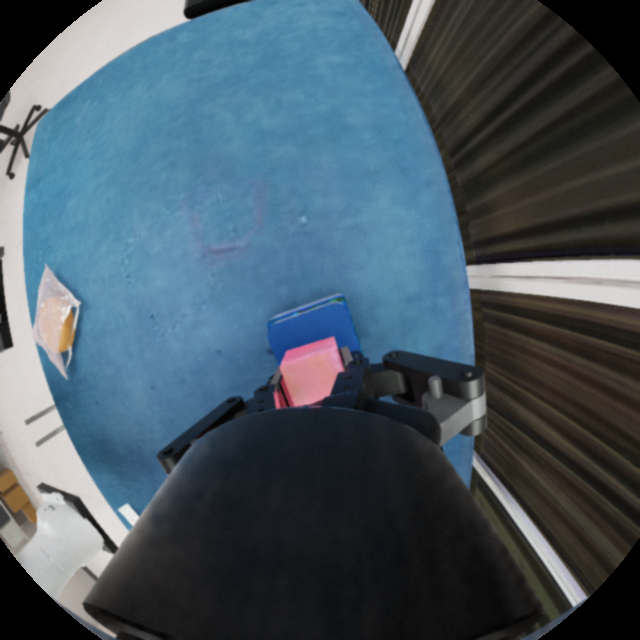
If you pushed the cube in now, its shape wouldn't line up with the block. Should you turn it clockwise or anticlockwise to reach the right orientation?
Turn it anticlockwise.

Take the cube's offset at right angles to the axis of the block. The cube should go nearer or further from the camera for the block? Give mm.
Nearer, 8.8 mm.
